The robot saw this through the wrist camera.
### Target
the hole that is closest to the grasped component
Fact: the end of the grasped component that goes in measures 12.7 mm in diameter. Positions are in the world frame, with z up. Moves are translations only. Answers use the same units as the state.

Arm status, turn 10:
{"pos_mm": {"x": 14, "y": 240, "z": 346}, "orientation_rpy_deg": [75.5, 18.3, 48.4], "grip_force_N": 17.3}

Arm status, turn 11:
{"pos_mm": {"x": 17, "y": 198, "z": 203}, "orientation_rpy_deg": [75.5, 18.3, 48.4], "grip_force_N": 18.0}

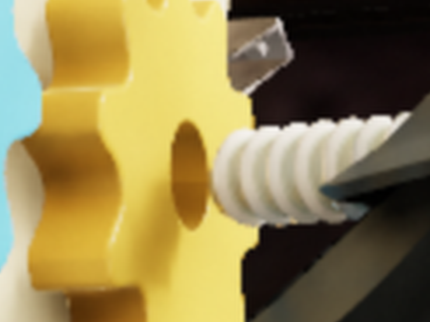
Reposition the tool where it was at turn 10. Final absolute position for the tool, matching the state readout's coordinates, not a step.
{"x": 14, "y": 240, "z": 346}
